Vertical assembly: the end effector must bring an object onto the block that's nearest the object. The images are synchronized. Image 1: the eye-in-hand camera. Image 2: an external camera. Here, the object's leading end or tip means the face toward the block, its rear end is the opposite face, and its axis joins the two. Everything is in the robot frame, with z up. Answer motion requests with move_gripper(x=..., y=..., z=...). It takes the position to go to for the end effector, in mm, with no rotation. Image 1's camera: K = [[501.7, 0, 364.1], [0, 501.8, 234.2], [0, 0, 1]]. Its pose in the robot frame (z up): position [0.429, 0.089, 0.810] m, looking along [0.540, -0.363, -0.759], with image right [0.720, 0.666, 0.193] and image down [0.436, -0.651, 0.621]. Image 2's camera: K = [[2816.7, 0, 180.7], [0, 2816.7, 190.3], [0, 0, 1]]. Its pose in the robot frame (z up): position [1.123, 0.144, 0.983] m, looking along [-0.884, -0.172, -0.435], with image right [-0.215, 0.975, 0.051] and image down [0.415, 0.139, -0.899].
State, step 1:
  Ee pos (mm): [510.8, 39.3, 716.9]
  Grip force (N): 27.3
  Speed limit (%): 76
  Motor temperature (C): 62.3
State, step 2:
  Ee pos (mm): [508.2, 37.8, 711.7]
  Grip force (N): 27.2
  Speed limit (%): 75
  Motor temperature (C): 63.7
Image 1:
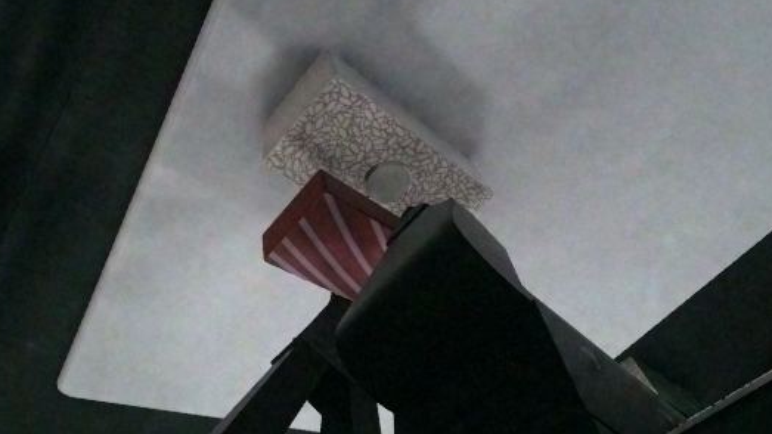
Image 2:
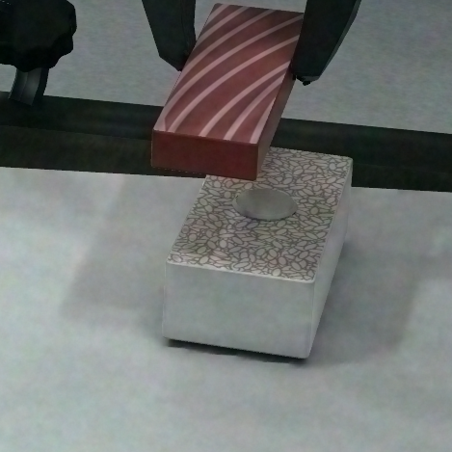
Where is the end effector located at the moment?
[508.2, 37.8, 711.7]

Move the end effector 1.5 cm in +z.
move_gripper(x=508.2, y=37.8, z=726.7)
